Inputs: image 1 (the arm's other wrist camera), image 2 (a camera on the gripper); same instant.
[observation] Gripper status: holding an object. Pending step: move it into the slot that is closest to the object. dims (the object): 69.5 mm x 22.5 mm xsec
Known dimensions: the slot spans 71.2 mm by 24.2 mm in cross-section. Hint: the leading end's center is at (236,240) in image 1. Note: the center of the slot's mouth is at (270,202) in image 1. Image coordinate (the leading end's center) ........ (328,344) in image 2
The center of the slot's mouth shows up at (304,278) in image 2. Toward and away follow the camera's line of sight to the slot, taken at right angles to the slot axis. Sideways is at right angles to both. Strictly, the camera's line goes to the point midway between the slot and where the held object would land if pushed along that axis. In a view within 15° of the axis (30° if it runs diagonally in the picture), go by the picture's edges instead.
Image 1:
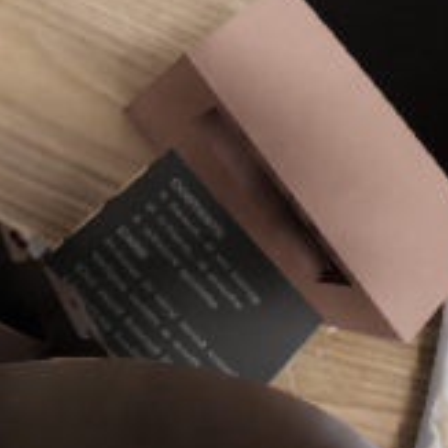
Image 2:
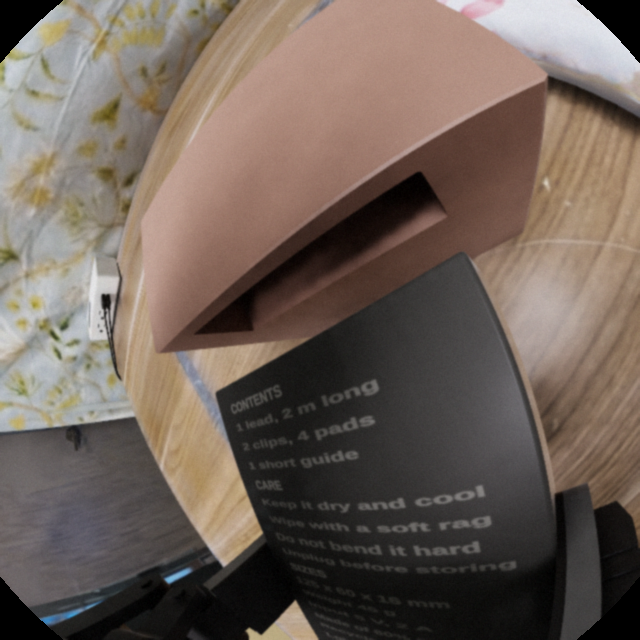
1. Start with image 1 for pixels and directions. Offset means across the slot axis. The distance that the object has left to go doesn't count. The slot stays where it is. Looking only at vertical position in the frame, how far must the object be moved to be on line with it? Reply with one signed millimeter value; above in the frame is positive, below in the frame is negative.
+1.6 mm
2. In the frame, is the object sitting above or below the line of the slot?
Below
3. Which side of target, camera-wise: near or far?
Near.
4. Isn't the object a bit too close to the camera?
Yes
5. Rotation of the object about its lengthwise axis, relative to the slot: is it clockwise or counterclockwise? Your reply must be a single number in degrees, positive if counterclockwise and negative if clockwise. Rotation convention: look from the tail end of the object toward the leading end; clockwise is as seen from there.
+3
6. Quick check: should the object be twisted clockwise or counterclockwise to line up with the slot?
clockwise
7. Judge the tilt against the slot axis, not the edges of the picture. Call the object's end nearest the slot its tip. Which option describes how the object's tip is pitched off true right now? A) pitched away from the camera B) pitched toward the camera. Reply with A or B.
A
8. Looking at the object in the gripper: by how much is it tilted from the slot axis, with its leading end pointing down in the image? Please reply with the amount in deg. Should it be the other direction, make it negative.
-3
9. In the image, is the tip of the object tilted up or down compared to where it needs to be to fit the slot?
up
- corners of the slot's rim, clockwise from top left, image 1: (190,120), (215,106), (353,286), (315,282)
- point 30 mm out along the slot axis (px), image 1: (201,264)
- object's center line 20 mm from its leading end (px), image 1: (191,285)
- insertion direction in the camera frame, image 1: [0.72, -0.57, 0.41]
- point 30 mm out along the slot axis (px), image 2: (348,399)
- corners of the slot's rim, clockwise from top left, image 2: (192,334), (420,170), (448,216), (253,330)
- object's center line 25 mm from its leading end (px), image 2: (366,453)
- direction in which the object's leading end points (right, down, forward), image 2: [-0.32, -0.91, 0.28]
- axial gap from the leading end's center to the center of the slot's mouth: 17.1 mm
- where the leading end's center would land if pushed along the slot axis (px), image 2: (303,275)
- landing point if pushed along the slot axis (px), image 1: (275,205)
